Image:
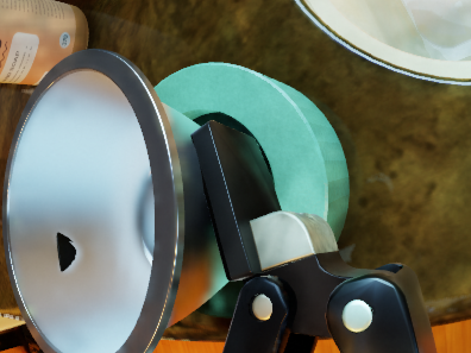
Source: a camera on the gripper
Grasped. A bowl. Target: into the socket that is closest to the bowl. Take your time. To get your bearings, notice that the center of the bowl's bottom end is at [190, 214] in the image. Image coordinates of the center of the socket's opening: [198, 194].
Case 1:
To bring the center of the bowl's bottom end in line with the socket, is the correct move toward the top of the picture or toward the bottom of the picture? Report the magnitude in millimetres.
up, 7.3 mm
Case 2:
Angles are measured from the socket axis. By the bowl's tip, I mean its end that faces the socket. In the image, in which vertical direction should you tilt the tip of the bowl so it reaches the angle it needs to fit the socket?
Up
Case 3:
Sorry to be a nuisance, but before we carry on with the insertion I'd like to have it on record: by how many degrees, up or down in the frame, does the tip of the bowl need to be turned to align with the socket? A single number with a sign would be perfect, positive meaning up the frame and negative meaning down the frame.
+7.8°
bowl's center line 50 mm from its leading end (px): [76, 216]
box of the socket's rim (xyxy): [141, 109, 275, 276]
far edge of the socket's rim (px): [143, 206]
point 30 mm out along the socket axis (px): [142, 203]
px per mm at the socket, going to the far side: 2.0
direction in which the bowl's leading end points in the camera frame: [0.64, 0.05, 0.77]
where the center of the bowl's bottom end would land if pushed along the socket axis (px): [200, 212]
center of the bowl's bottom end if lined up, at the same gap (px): [188, 195]
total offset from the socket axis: 7.4 mm
